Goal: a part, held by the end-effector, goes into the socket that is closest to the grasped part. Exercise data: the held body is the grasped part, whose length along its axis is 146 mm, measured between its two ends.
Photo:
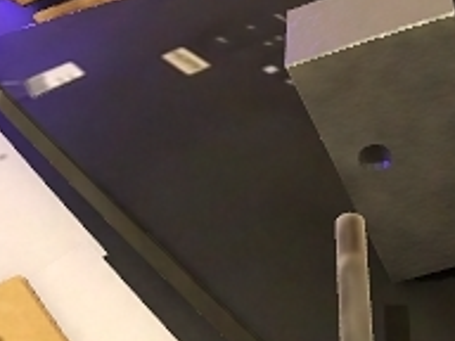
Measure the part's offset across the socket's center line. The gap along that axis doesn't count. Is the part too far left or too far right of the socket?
left

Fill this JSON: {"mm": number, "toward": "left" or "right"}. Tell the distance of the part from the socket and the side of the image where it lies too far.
{"mm": 8.8, "toward": "left"}

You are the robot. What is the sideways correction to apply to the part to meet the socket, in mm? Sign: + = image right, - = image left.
+8.8 mm

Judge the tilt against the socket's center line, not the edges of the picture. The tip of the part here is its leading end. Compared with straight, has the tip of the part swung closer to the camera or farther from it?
closer

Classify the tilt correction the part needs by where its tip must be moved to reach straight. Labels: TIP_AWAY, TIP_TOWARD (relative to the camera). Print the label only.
TIP_AWAY

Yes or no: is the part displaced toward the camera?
Yes

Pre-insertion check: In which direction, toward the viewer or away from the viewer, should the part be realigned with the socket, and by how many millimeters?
Away from the viewer, 2.7 mm
